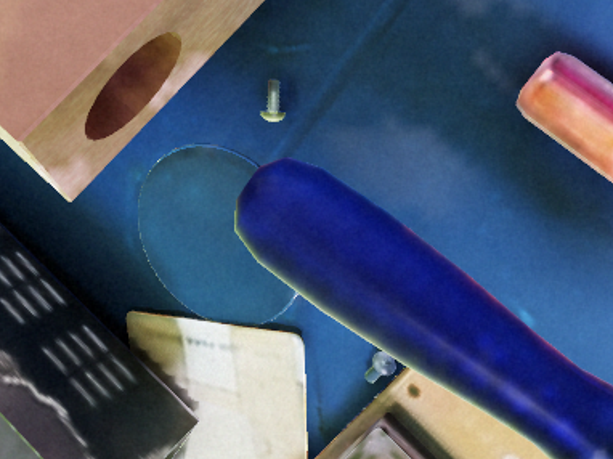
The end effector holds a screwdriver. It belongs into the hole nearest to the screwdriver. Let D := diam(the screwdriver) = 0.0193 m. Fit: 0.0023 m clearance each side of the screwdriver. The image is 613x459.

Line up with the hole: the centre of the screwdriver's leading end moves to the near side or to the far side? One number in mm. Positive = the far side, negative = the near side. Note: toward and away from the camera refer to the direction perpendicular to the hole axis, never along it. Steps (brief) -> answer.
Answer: Leading end at (248, 183), hole at (134, 86)
Gap along the axis ≈ 26.4 mm
Pushed straight in, it lands at (134, 86)
Its miss has a component of 0.2 px to the near side
Scale that way ≈ 1.89 px/mm
Offset = 0.2 / 1.89 = 0.1 mm
=> +0.1

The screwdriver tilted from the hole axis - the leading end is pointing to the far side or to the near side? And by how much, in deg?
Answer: 8 deg to the near side

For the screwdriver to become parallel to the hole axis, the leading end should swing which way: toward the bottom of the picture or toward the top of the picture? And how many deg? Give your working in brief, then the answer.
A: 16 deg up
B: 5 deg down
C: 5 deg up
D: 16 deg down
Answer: Leading end at (248, 183)
50 mm back along its center line: (502, 366)
If it were straight, that would be at (493, 394)
The difference has a component of 28.1 px toward the top of the picture
At about 6.42 px/mm, that's 28.1 / 6.42 = 4.4 mm
Its rear end leans asin(4.4 / 50) = 5° that way, so its leading end points toward the bottom of the picture
=> C

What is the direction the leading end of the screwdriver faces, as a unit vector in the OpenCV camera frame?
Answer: [-0.81, -0.57, 0.13]

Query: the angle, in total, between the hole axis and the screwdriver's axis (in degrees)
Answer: 9
